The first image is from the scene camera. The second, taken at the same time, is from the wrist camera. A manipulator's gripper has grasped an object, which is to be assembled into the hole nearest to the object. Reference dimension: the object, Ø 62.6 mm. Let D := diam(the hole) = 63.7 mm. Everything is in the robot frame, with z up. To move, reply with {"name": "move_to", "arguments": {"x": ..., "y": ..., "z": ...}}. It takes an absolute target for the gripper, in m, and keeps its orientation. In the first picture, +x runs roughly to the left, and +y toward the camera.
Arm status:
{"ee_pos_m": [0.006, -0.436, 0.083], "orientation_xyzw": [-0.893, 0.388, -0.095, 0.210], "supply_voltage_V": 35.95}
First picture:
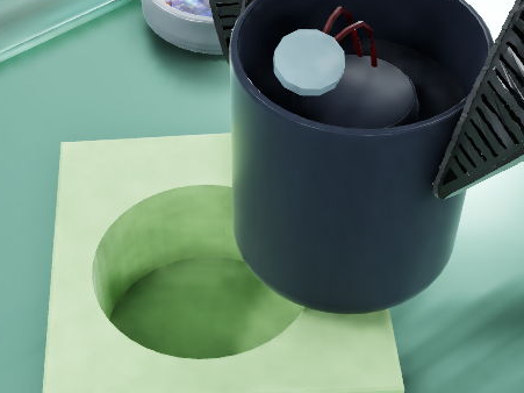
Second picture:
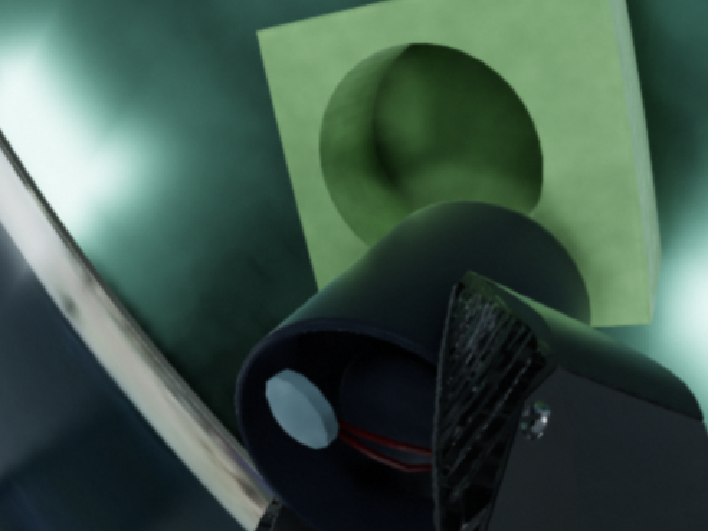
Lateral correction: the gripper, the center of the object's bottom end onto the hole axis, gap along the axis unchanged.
{"name": "move_to", "arguments": {"x": 0.047, "y": -0.427, "z": 0.083}}
